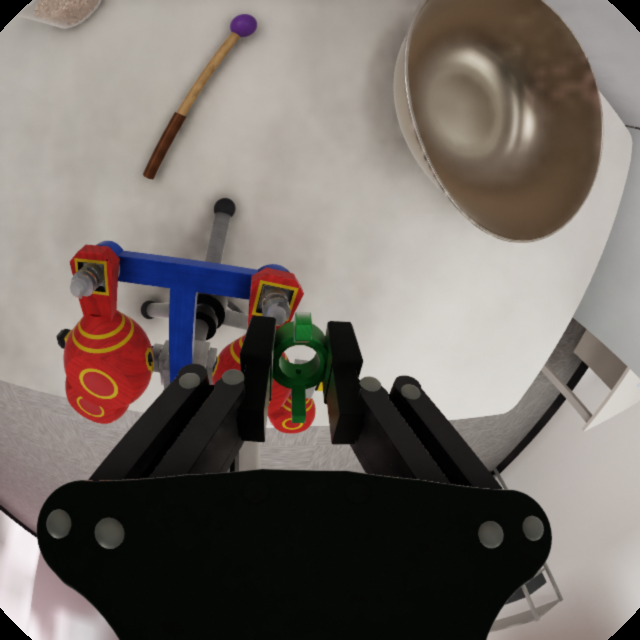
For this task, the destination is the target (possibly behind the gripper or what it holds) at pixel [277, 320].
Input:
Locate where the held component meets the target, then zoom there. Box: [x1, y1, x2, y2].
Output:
[240, 280, 380, 420]
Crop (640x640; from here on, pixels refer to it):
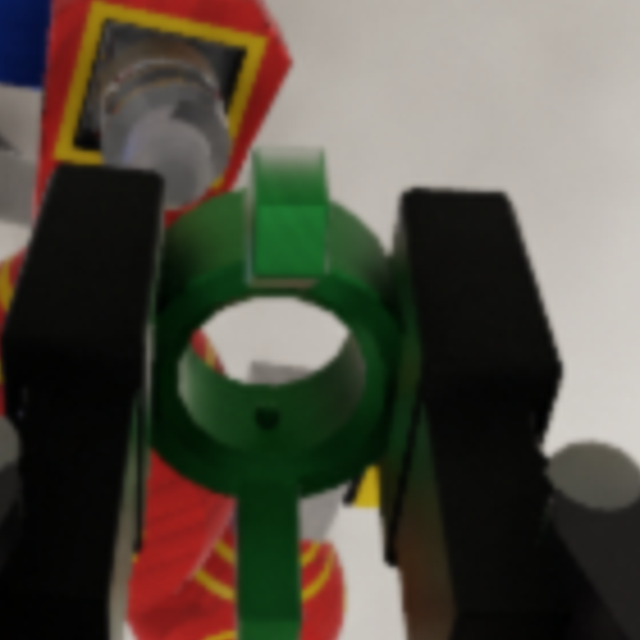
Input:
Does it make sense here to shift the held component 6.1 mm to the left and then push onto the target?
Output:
No. Tilt the held component's tail end 3° to the right and 9° away from the viewer, pivoting on its leading end. Then make that move, and push it straight on.
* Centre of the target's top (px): [169, 185]
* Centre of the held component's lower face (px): [267, 302]
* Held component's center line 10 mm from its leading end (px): [272, 380]
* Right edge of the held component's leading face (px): [397, 289]
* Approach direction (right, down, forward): [-0.16, -0.53, 0.83]
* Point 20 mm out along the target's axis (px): [182, 340]
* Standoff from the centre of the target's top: 18.8 mm
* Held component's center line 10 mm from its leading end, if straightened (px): [284, 398]
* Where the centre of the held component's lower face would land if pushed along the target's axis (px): [243, 161]
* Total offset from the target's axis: 6.2 mm
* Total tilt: 9°
